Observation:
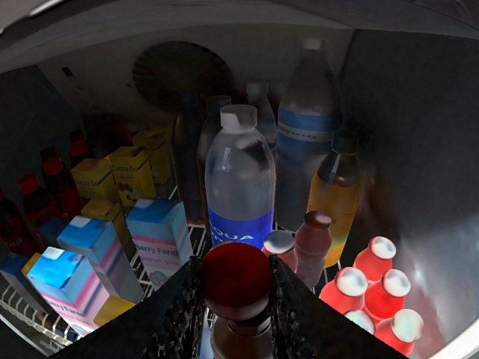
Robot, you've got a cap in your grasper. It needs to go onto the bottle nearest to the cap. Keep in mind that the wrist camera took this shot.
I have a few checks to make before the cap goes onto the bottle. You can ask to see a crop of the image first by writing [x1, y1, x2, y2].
[160, 219, 300, 359]
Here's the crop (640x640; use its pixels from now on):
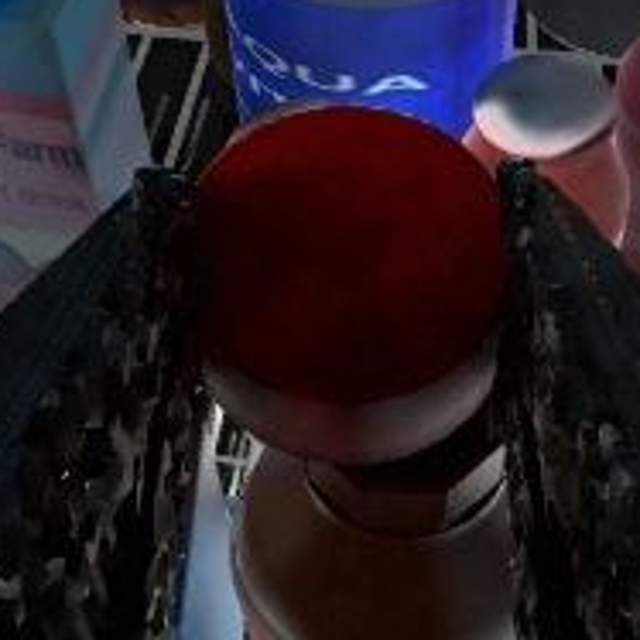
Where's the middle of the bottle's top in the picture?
[405, 404]
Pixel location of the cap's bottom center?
[349, 312]
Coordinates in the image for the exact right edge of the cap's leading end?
[511, 308]
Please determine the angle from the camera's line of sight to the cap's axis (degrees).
22 deg
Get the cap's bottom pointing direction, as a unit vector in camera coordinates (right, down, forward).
[0.01, 0.74, 0.68]
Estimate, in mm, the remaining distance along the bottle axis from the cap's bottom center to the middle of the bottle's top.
27.8 mm
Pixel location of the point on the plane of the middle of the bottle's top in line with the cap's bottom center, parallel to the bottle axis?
[355, 443]
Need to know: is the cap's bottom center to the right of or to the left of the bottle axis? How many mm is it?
Left, 5.8 mm
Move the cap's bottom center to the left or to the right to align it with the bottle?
Right
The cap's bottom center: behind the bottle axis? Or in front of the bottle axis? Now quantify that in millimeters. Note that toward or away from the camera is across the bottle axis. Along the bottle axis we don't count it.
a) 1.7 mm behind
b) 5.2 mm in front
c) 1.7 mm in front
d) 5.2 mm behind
b
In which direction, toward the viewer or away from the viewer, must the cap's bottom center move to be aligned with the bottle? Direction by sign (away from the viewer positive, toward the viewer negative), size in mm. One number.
+5.2
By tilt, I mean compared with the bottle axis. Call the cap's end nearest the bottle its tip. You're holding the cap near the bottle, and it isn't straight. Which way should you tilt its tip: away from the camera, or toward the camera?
toward
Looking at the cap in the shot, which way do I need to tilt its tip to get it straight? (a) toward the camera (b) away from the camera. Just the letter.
a
